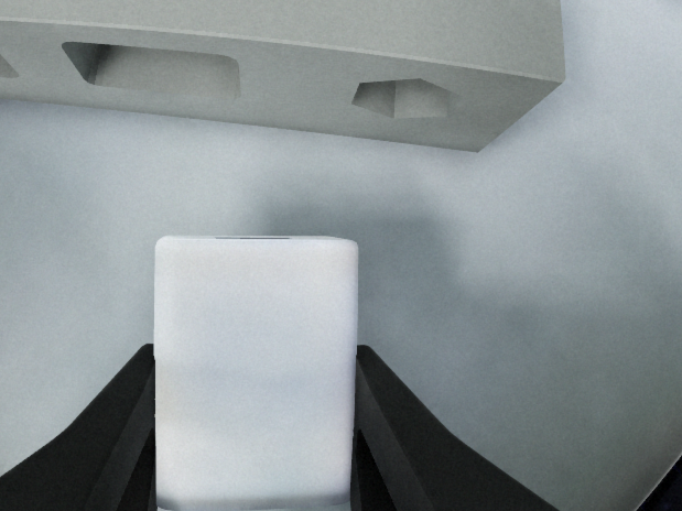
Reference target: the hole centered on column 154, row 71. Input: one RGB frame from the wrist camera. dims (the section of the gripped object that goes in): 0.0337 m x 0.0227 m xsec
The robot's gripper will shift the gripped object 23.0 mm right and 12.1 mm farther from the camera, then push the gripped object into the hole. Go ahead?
Not yet. That move goes the wrong way. Tilt the gripped object's back end 7° left and 9° closer to the camera, pivoting on its leading end. Twist it 7° counterclockwise, as seen from its back end. Shift the gripped object 23.0 mm left and 12.1 mm farther from the camera. Then slide it straight in.

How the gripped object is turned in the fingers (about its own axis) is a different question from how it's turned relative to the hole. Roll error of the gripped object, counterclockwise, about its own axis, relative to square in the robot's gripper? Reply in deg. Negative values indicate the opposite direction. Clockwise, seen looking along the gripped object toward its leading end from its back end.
-6

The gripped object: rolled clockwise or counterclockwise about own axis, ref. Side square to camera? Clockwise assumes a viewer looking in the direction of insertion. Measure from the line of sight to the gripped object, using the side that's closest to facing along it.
Clockwise

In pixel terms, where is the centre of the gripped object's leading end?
[253, 238]

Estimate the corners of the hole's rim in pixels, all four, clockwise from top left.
[56, 40], [238, 56], [241, 100], [87, 85]

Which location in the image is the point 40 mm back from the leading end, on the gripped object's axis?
[250, 454]

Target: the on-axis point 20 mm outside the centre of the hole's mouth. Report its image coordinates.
[137, 166]

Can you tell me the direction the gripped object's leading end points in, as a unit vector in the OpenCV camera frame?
[0.01, -1.00, 0.08]

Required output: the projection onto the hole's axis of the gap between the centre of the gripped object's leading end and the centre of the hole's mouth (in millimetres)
32.2 mm

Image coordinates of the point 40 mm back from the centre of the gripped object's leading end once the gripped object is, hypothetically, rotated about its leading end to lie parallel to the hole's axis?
[223, 464]

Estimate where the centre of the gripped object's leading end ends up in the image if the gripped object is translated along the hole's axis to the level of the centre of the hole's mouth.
[274, 66]
